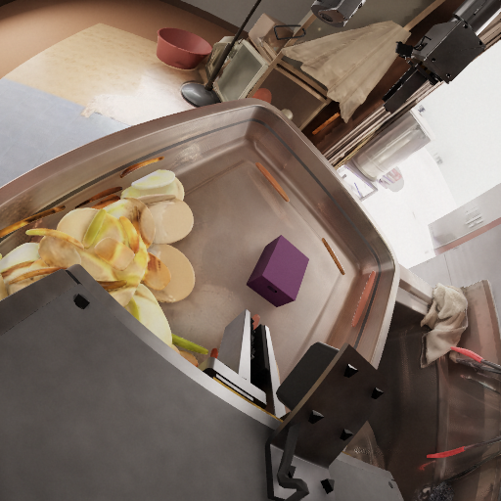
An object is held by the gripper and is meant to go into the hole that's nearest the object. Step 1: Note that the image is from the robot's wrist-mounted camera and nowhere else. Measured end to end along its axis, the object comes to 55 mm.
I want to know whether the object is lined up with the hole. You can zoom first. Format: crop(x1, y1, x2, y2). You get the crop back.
crop(220, 260, 320, 360)
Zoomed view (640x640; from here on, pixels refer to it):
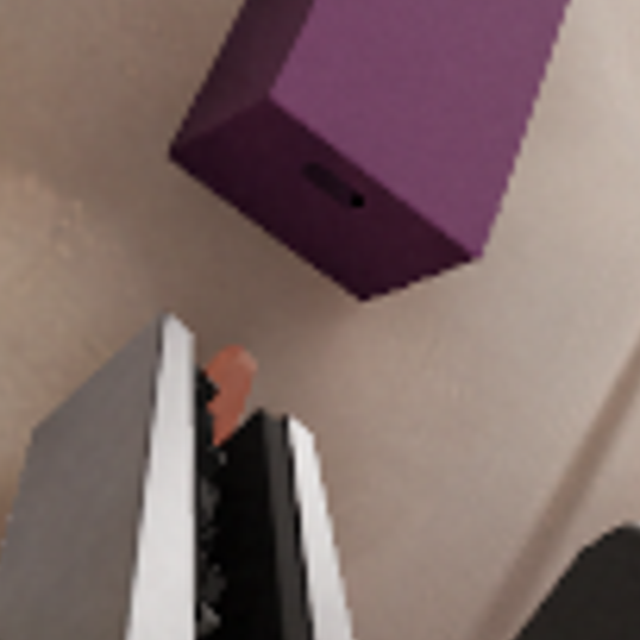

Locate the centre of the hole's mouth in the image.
(332, 185)

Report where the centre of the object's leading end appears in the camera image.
(243, 350)

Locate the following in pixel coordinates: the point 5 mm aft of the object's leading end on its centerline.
(224, 385)

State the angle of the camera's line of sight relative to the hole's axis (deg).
57

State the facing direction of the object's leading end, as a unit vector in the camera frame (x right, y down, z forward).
[0.43, -0.66, 0.61]

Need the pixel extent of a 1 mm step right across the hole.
8.6

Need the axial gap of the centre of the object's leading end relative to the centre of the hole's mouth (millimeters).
22

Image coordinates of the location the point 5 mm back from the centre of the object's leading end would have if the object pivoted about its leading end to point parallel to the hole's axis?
(226, 386)

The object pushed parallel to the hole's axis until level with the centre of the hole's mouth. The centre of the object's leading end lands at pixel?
(309, 199)

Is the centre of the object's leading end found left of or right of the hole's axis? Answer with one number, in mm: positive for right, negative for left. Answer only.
-2

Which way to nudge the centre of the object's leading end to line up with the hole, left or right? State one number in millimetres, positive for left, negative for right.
-2

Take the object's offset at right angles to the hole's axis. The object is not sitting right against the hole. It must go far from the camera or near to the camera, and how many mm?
Near to the camera, by 5 mm.
